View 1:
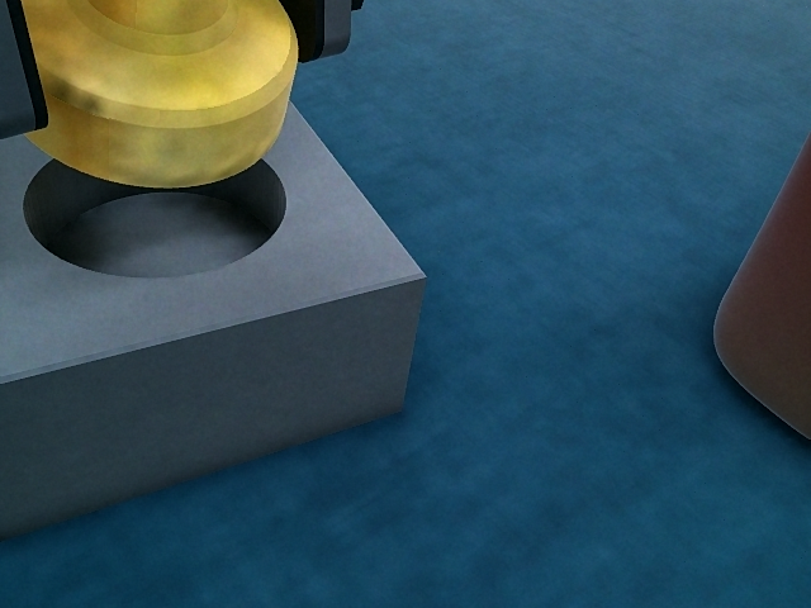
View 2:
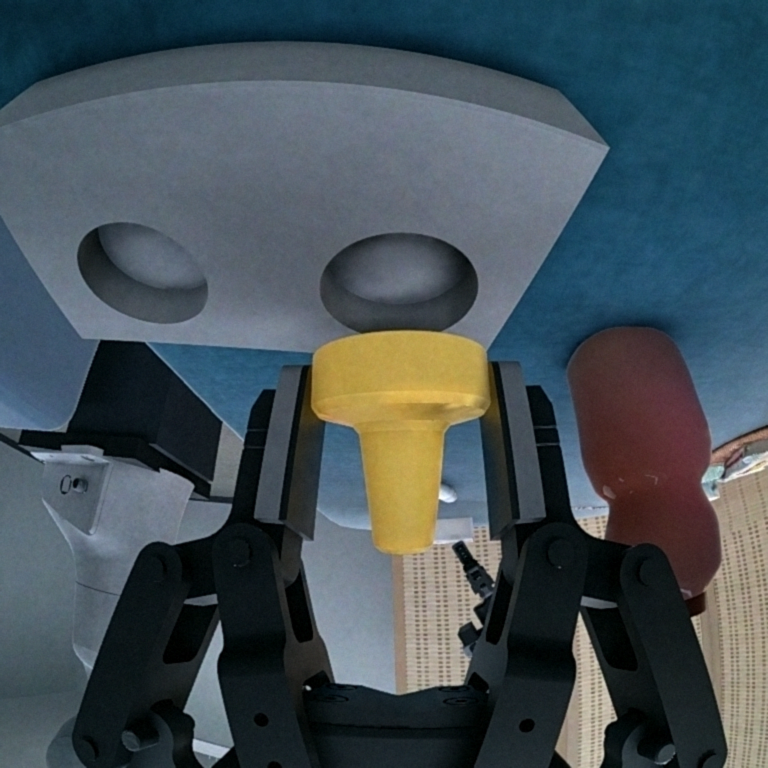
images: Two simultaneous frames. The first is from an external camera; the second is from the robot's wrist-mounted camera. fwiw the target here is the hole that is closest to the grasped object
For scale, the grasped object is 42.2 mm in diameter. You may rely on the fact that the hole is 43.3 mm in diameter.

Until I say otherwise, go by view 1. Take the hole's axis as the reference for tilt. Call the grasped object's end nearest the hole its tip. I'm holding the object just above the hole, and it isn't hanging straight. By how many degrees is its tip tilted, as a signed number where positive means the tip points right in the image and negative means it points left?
-7°
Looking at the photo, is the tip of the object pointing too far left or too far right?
It's pointing too far left.
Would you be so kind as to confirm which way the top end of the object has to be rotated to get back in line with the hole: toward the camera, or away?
Away
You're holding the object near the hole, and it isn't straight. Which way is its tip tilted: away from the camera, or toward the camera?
away
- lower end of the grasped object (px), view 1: (149,88)
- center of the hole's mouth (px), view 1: (160,195)
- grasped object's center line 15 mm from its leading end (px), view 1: (155,8)
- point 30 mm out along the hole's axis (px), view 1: (144,26)
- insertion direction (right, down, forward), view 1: [-0.12, 0.74, 0.67]
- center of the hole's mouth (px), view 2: (399,293)
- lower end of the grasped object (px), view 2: (400,357)
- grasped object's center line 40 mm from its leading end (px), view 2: (402,526)
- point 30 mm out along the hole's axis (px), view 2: (401,393)
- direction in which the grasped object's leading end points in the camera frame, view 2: [-0.01, -0.98, 0.19]
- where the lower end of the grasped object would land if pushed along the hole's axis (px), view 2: (399,294)
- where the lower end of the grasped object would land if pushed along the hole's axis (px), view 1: (159,196)
